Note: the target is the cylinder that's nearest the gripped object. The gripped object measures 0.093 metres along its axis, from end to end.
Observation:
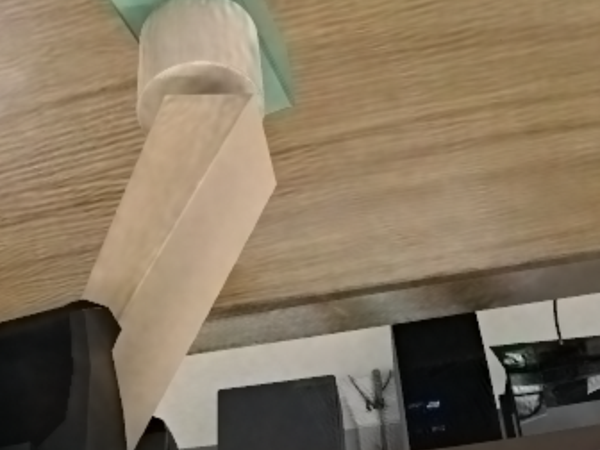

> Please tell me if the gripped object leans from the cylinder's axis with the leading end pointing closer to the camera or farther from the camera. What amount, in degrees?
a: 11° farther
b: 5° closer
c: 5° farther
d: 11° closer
b
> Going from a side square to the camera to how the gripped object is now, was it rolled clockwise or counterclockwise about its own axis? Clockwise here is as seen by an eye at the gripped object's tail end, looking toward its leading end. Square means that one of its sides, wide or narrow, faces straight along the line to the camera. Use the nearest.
counterclockwise
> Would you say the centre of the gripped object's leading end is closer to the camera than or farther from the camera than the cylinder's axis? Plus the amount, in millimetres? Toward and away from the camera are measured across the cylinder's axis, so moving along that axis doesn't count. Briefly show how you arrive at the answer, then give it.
Leading end at (227, 137), cylinder at (200, 114)
Gap along the axis ≈ 7.3 mm
Pushed straight on, it lands at (226, 117)
Its miss has a component of 3.7 px farther from the camera
Scale that way ≈ 3.35 px/mm
Offset = 3.7 / 3.35 = 1.1 mm
Answer: farther, 1.1 mm
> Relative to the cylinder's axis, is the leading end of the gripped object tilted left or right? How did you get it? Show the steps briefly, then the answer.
Leading end at (227, 137)
50 mm back along its center line: (145, 319)
If it were straight, that would be at (235, 318)
The difference has a component of 90.7 px left
At about 5.38 px/mm, that's 90.7 / 5.38 = 16.9 mm
Its tail end leans asin(16.9 / 50) = 20° that way, so its leading end points right
Answer: right
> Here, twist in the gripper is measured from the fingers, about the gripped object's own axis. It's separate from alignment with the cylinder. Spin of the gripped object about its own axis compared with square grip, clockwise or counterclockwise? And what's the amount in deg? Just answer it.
clockwise, 3°
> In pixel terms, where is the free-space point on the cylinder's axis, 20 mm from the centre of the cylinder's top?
(202, 173)
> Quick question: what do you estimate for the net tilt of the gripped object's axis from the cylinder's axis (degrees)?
20°
